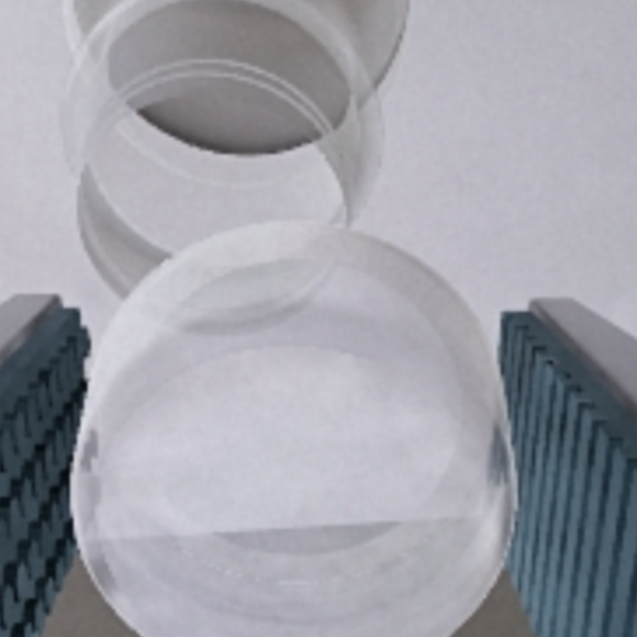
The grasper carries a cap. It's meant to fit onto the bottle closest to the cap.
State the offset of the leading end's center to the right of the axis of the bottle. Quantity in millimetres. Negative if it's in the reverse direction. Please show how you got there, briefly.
Leading end at (296, 420), bottle at (214, 213)
Gap along the axis ≈ 33.4 mm
Pushed straight on, it lands at (301, 239)
Its miss has a component of 88.3 px right
Scale that way ≈ 8.2 px/mm
Offset = 88.3 / 8.2 = 10.8 mm
So: 10.8

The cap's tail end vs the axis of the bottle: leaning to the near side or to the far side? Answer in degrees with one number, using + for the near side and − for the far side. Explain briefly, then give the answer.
Leading end at (296, 420)
20 mm back along its center line: (293, 528)
If it were straight, that would be at (292, 567)
The difference has a component of 34.6 px to the near side
At about 7.41 px/mm, that's 34.6 / 7.41 = 4.7 mm
Its tail end leans asin(4.7 / 20) = 14° that way, so its leading end points to the far side
So: 14

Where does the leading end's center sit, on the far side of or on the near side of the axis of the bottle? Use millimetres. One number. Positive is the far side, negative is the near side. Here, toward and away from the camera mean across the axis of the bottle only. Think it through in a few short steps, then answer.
Leading end at (296, 420), bottle at (214, 213)
Gap along the axis ≈ 33.4 mm
Pushed straight on, it lands at (301, 239)
Its miss has a component of 17.9 px to the far side
Scale that way ≈ 7.29 px/mm
Offset = 17.9 / 7.29 = 2.5 mm
So: 2.5
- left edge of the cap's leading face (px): (90, 402)
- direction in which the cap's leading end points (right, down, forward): [0.01, -0.59, 0.80]
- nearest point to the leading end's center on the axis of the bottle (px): (192, 394)
